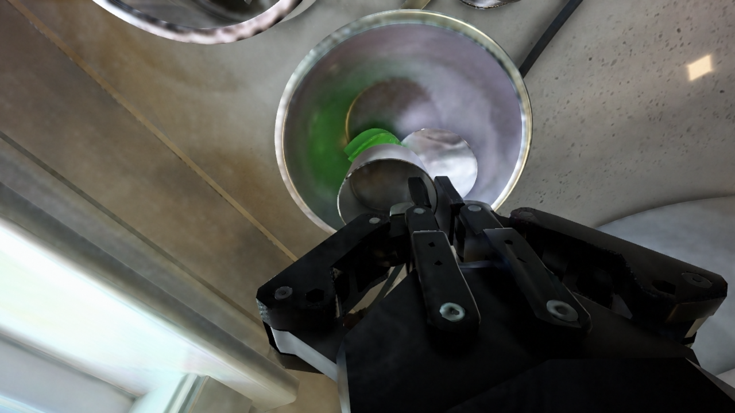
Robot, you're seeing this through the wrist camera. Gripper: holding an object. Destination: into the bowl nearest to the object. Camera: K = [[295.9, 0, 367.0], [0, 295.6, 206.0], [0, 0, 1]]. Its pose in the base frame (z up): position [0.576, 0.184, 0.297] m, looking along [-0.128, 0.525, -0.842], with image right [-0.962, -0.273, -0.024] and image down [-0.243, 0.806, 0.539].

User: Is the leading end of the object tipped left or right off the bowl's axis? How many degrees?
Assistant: Left, 1°
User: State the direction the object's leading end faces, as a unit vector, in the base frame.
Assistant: [0.01, 0.02, -1.00]
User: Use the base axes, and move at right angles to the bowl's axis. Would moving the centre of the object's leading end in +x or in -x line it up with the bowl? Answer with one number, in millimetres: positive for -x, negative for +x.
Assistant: 16.1
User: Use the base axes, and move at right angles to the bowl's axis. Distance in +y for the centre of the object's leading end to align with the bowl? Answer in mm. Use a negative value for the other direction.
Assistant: 6.7
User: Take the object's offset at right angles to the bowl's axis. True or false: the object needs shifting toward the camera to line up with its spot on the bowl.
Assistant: False
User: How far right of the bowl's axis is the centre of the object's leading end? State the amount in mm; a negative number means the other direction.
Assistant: -11.7
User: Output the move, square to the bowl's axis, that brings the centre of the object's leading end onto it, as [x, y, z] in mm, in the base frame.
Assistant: [-16.1, 6.7, 0.0]
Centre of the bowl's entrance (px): (401,158)
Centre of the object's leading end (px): (386,179)
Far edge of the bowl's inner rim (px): (411,247)
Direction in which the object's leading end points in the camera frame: [0.01, -0.52, 0.85]
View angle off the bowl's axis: 24°
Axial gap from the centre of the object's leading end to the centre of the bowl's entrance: 55.7 mm
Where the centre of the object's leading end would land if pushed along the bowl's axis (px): (384,145)
